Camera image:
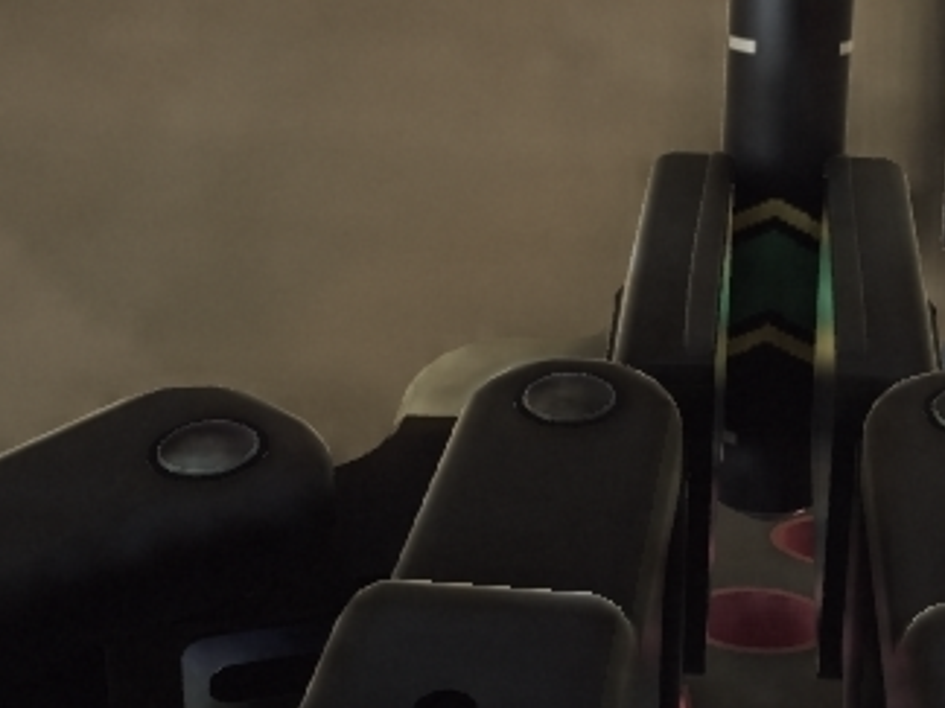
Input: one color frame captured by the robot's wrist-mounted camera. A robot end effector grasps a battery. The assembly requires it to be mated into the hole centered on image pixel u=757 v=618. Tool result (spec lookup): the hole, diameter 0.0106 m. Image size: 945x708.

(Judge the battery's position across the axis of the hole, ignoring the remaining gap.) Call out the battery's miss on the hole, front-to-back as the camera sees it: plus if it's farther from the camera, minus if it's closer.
+7.2 mm
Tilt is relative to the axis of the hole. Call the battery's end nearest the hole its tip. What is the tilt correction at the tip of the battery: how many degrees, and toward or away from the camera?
4° toward the camera
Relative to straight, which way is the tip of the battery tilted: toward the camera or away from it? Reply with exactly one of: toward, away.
away
